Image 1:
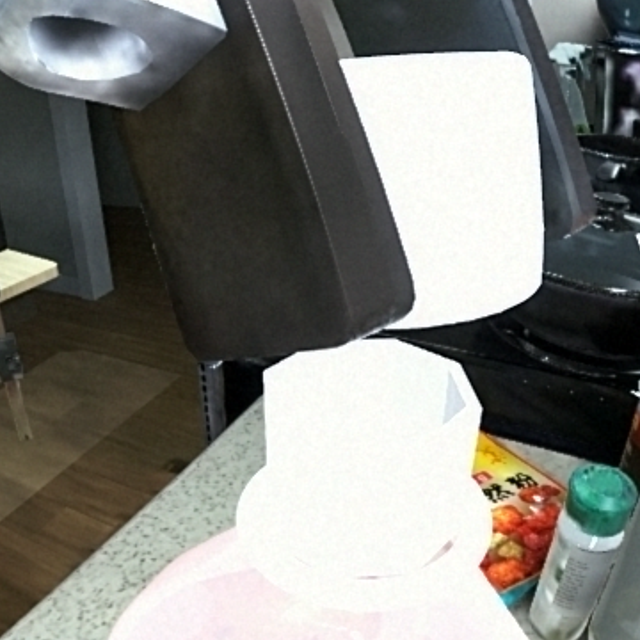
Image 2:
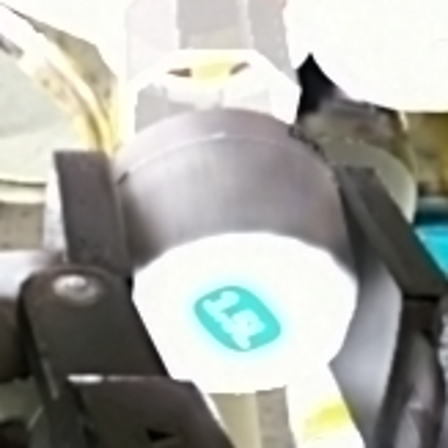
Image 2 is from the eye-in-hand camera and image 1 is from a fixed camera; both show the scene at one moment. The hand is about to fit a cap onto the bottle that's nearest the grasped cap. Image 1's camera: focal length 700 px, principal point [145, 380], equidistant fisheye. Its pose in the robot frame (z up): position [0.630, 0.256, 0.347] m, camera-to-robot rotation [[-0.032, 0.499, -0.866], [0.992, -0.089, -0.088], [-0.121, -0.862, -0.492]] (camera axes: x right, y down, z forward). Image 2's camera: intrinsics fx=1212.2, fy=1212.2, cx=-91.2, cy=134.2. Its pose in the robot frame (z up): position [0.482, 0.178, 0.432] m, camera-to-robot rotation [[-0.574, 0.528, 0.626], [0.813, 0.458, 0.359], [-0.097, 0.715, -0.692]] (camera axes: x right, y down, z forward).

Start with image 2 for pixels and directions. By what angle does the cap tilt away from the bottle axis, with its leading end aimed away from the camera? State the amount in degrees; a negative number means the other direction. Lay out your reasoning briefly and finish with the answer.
If it were straight, the cap would be seen about 49° from end-on
It's seen about 44° from end-on
Its rear end leans 49 - 44 = 5° closer to the camera, so its leading end points farther from the camera
Answer: 5
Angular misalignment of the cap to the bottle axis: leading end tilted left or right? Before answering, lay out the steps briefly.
Leading end at [215, 195]
20 mm back along its center line: [234, 306]
If it were straight, that would be at [227, 315]
The difference has a component of 8.2 px right
At about 8.32 px/mm, that's 8.2 / 8.32 = 1.0 mm
Its rear end leans asin(1.0 / 20) = 3° that way, so its leading end points left
Answer: left
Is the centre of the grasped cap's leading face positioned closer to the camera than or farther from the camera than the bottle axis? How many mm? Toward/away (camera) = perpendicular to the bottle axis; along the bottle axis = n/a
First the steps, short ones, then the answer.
Image 2: leading end at [215, 195], bottle at [207, 113]
Image 1: leading end at [388, 276], bottle at [369, 389]
Let g be the gap along the axis, d the offset away from image 2's camera, and s the offset to the right in image 2
s ≈ -0.1 mm
In image 2 it looks 11.2 mm out along the axis: 0.71 g + 0.71 d = 11.2
In image 1 it looks 11.6 mm out along the axis: 0.86 g - 0.22 d + 0.47 s = 11.6
Solving: g = 14.0 mm, d = 1.8 mm
Answer: farther, 1.8 mm
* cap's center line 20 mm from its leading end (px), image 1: [374, 78]
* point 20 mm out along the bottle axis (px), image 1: [373, 217]
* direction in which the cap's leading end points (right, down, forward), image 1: [0.15, 0.90, 0.40]
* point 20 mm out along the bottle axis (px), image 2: [218, 220]
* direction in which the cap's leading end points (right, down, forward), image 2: [0.07, -0.65, 0.76]
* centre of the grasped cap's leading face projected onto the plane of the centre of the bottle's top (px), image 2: [207, 122]
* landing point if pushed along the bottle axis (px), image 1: [383, 393]
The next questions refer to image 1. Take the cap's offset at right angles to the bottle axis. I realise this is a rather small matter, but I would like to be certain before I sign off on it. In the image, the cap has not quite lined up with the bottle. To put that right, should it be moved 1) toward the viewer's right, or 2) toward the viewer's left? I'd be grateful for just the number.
2
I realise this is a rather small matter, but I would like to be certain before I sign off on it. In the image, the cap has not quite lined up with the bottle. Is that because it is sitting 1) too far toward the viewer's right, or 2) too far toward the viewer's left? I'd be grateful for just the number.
1
